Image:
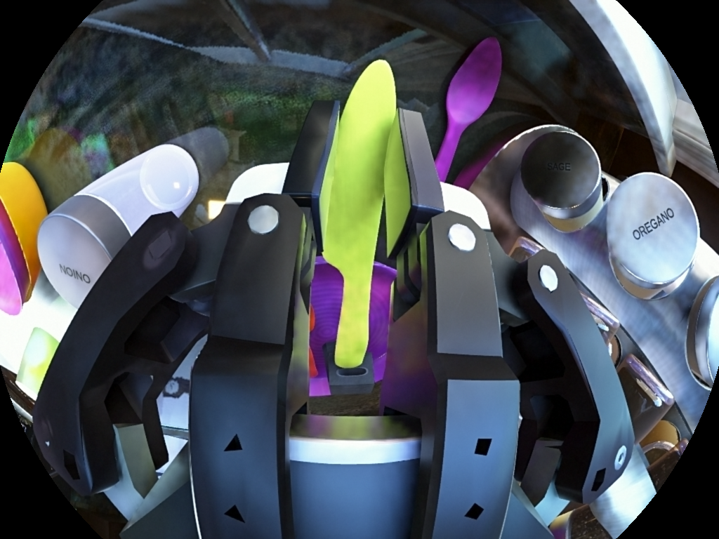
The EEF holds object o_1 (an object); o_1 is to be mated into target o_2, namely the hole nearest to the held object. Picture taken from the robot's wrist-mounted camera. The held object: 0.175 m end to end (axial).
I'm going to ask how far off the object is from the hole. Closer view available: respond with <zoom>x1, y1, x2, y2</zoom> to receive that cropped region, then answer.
<zoom>290, 290, 390, 390</zoom>
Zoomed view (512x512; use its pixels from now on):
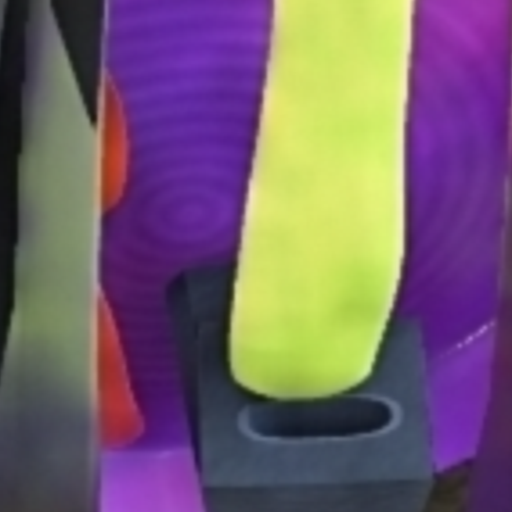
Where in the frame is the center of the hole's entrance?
(320, 418)
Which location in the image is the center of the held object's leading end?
(301, 391)
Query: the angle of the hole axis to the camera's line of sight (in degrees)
18°
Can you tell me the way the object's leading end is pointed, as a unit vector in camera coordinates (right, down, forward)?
[-0.08, 0.72, 0.69]
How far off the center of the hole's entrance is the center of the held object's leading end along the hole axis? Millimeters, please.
10.2 mm
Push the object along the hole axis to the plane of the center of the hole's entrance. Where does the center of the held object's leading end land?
(299, 413)
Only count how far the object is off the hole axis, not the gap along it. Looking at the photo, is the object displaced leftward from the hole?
Yes
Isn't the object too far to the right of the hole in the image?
No
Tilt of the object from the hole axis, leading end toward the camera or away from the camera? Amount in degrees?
toward, 6°
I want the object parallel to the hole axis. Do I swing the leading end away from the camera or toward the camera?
away
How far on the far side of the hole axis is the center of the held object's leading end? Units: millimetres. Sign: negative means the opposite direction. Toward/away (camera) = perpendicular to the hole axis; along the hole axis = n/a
0.4
